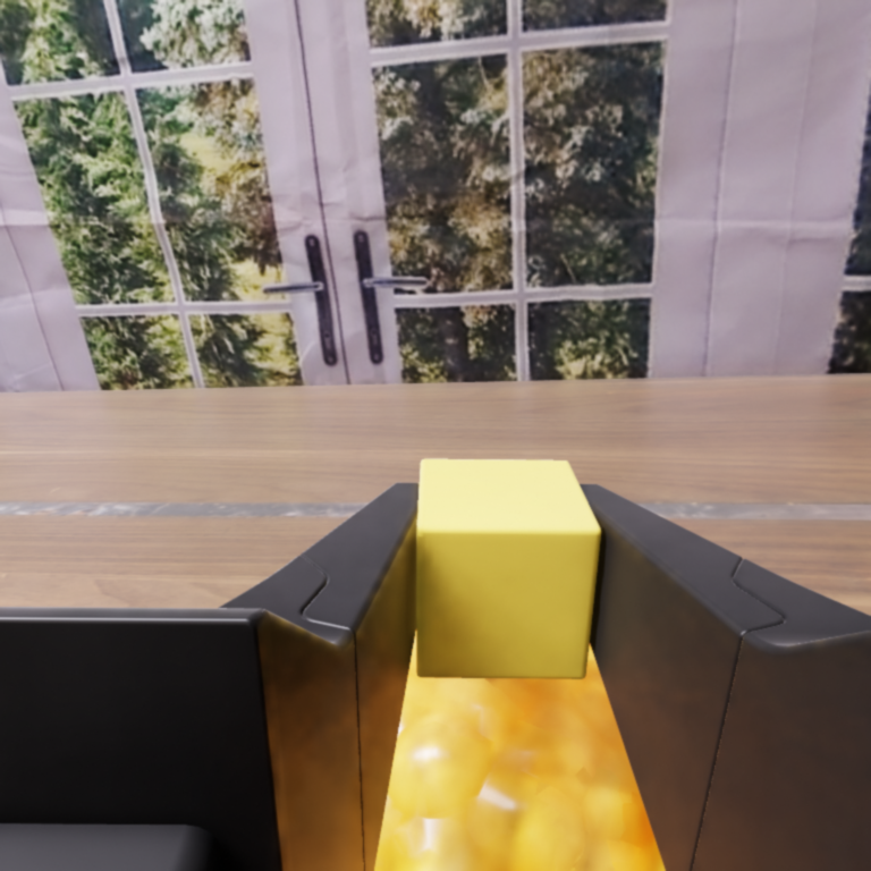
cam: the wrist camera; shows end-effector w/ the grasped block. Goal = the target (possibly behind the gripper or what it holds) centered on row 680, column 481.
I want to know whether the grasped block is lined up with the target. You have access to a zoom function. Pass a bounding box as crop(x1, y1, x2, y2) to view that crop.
crop(340, 460, 730, 850)
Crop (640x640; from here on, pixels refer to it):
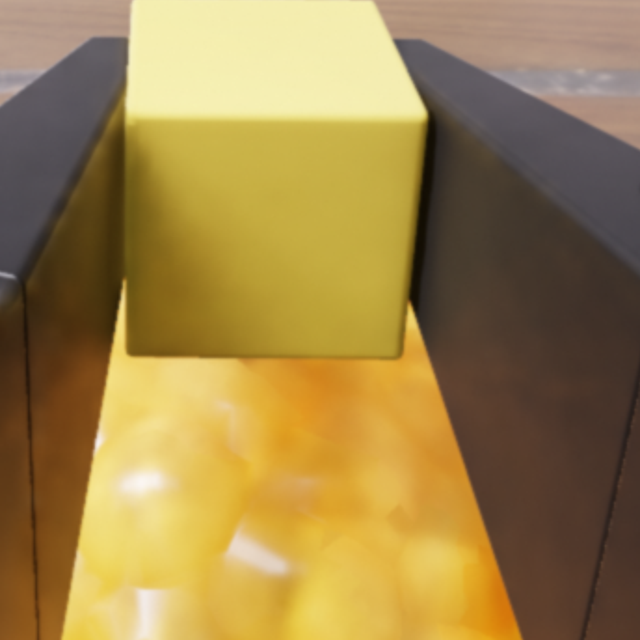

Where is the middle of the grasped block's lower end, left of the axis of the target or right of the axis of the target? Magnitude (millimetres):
2.8 mm right

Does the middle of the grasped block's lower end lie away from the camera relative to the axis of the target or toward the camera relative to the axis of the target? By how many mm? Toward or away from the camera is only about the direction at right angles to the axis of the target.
6.7 mm toward

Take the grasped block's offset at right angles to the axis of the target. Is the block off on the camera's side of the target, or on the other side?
the camera's side

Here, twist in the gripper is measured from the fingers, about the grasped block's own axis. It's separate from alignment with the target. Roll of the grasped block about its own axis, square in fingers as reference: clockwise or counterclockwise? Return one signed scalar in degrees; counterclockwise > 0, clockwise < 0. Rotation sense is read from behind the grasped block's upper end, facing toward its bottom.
-0.2

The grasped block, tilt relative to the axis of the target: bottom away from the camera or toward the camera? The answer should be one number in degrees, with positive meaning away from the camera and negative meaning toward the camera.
-1.4

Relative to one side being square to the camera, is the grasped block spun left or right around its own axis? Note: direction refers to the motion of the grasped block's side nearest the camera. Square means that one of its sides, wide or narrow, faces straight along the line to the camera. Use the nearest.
right
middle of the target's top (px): (231, 361)
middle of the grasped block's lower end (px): (253, 276)
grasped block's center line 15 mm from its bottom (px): (259, 141)
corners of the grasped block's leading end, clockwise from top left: (131, 205), (357, 207), (404, 363), (124, 360)
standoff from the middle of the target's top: 16.4 mm
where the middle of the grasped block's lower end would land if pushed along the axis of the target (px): (259, 406)
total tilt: 4.9°
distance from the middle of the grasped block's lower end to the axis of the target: 7.3 mm
